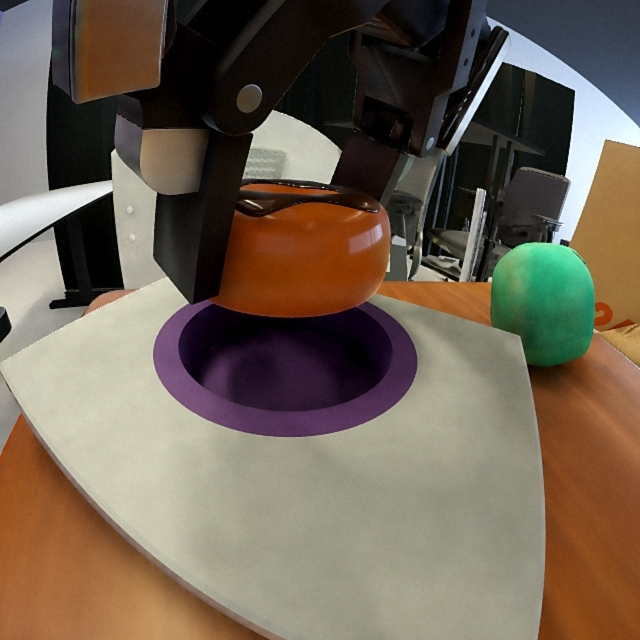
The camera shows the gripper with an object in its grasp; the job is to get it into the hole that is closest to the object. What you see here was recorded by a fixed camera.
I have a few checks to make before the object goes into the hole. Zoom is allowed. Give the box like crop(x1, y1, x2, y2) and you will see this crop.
crop(30, 60, 420, 450)
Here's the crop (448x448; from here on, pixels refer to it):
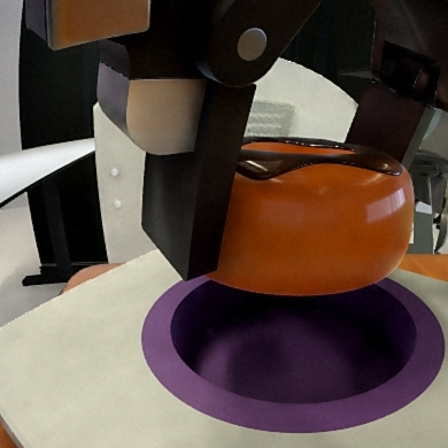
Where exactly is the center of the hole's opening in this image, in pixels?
(294, 314)
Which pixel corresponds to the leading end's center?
(290, 245)
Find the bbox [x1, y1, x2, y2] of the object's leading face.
[180, 213, 399, 300]
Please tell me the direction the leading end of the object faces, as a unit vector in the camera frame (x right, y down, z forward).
[-0.10, 0.87, 0.49]
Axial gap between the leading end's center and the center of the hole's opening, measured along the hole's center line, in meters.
0.013 m
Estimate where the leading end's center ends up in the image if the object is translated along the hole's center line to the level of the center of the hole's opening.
(288, 290)
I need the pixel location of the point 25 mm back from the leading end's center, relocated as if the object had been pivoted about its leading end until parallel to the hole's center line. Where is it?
(295, 151)
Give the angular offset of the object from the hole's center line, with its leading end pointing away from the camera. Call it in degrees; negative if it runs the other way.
0
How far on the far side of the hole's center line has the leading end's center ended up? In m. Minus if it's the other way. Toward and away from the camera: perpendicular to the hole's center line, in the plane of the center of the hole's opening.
+0.013
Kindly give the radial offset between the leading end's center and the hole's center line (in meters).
0.013 m
